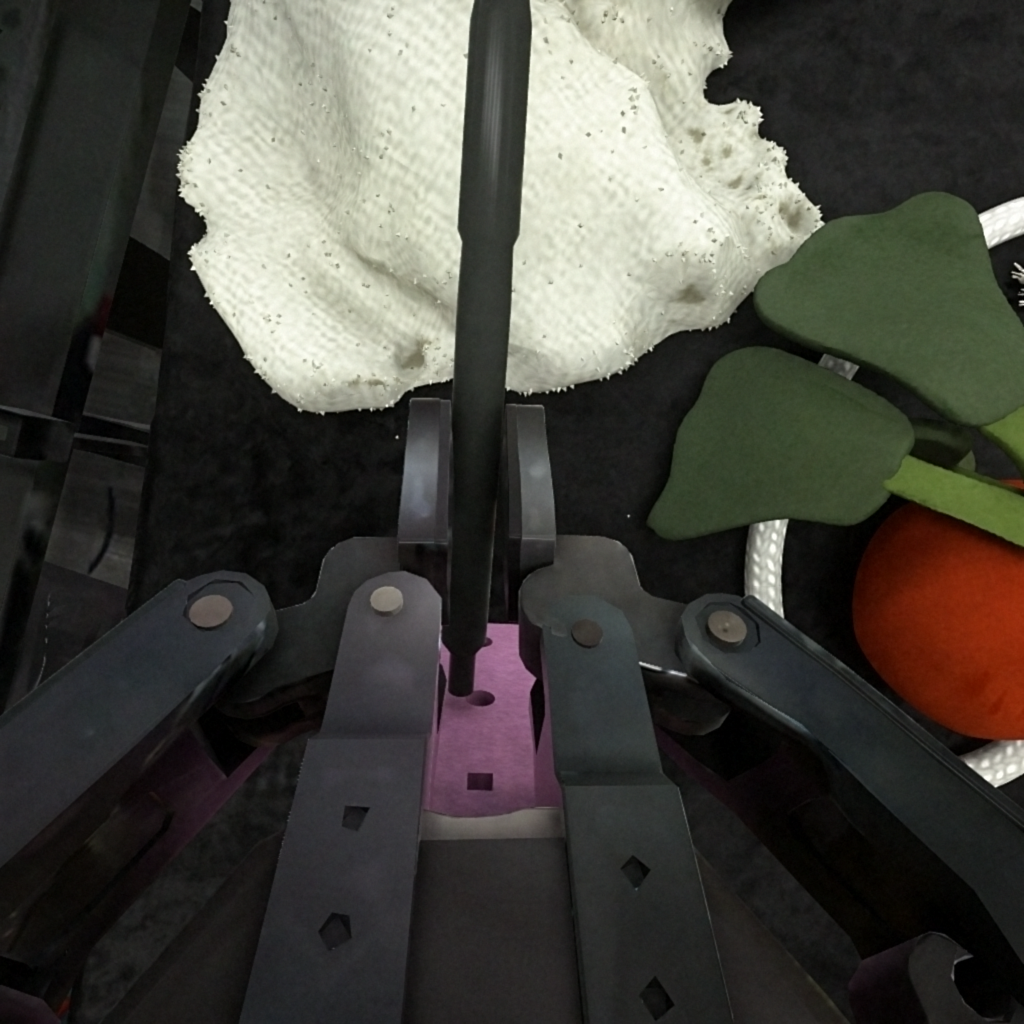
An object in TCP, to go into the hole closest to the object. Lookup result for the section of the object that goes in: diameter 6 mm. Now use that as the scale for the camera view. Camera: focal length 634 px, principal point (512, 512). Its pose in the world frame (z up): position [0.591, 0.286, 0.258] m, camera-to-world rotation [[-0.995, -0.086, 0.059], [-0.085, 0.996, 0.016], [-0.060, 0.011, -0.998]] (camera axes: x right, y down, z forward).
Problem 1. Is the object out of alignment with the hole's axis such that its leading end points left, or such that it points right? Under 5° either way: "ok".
ok
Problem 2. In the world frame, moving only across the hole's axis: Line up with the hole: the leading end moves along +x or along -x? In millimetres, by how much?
4 mm -x
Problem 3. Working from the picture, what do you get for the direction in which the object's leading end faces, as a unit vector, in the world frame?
[0.02, 0.94, -0.33]
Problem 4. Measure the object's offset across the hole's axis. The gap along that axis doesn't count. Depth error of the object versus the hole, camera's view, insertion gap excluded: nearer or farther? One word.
nearer
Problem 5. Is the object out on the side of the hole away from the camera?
No
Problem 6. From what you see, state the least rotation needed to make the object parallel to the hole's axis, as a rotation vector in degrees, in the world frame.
[5, 0, 1]
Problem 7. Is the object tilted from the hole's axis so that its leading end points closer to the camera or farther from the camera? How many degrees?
5.5° farther
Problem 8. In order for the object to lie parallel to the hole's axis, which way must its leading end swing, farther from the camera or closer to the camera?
Closer
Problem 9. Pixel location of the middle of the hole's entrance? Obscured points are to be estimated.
(480, 698)
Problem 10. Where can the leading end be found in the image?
(460, 688)
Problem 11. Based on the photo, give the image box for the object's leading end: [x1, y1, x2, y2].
[447, 681, 473, 697]
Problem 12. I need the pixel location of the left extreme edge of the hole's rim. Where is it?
(465, 697)
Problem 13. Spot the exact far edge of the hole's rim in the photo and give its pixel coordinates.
(480, 690)
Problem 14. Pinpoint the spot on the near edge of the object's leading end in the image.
(459, 697)
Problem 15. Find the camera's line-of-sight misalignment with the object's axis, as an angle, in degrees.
53.9
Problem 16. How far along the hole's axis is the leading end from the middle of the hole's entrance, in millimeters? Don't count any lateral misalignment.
4 mm
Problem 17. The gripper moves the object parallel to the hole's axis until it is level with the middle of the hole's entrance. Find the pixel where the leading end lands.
(459, 704)
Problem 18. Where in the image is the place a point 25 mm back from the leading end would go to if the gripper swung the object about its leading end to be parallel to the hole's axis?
(466, 586)
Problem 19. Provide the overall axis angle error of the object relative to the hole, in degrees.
5.5
